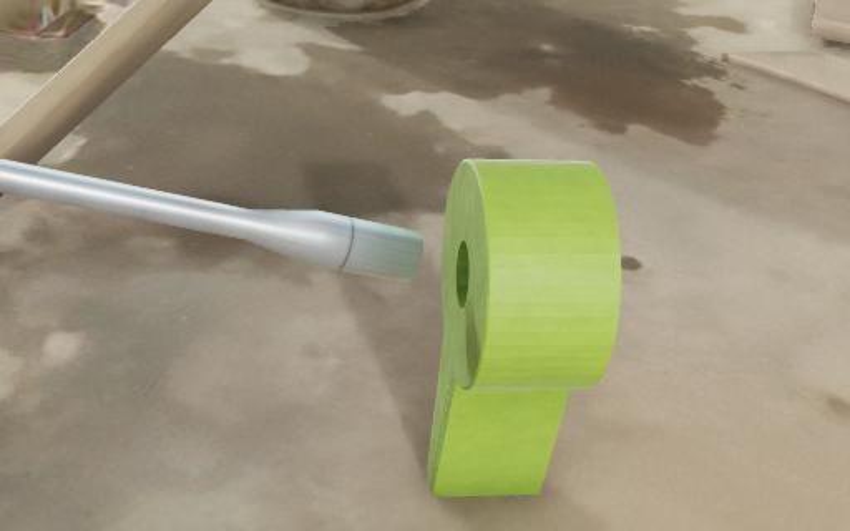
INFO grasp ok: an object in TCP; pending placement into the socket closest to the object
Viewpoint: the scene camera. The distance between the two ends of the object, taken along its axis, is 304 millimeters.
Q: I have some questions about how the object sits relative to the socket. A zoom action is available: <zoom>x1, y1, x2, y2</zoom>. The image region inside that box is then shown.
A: <zoom>220, 120, 500, 400</zoom>
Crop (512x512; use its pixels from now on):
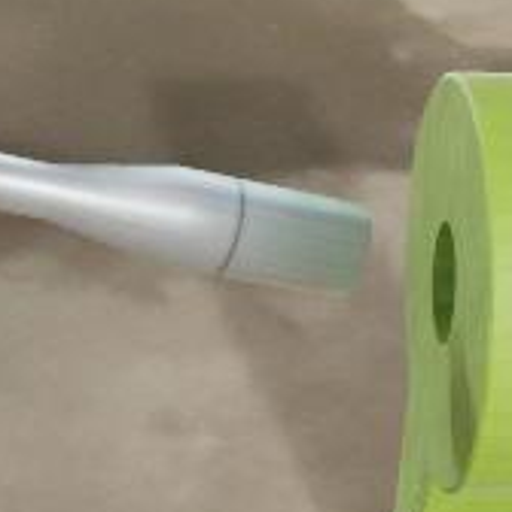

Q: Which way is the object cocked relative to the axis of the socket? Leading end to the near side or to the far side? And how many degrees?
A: far side, 14°

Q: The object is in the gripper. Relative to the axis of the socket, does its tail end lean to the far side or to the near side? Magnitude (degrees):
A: near side, 14°

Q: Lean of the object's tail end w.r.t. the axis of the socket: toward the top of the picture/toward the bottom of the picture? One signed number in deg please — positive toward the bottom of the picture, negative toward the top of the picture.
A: -9

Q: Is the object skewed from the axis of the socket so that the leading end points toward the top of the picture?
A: no

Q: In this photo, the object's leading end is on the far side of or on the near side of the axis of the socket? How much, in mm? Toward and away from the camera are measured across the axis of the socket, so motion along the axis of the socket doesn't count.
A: Can't tell exactly from this view: somewhere between 0.0 mm and 10.0 mm to the far side. I'd look again from closer, or from another side.

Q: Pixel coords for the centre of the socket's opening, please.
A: [443, 282]

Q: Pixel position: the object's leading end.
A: [351, 251]

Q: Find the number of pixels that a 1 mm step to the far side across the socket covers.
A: 1.3

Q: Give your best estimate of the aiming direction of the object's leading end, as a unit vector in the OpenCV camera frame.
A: [0.90, 0.15, 0.40]

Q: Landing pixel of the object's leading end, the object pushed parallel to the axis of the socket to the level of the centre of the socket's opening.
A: [439, 251]
